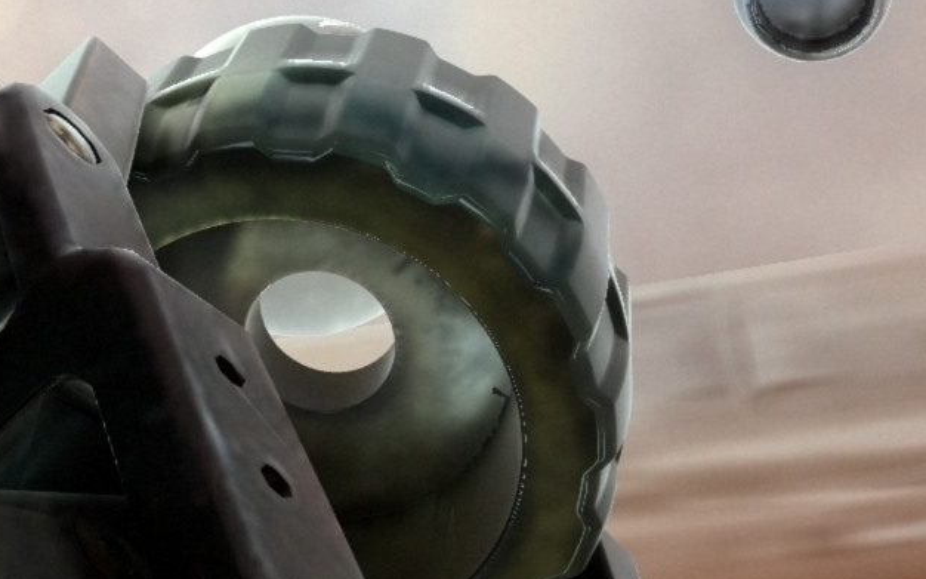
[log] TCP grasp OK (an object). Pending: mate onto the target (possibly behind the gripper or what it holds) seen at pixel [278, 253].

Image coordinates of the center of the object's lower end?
(332, 301)
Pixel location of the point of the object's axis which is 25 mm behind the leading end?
(295, 414)
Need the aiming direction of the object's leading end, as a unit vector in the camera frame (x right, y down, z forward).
[0.16, -0.26, 0.95]
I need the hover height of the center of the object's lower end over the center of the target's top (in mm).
5.8 mm
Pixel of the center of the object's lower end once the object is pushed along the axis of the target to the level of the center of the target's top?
(338, 273)
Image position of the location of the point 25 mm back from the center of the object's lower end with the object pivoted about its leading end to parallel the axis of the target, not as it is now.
(301, 445)
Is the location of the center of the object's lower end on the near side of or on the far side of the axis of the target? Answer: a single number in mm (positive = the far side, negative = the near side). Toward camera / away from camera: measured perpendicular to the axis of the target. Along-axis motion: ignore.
0.5
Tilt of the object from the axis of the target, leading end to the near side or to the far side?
Far side
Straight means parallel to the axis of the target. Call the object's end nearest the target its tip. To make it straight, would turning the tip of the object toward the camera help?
Yes
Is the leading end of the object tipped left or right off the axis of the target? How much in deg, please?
Right, 3°
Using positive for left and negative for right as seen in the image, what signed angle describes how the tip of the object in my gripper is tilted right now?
-3°
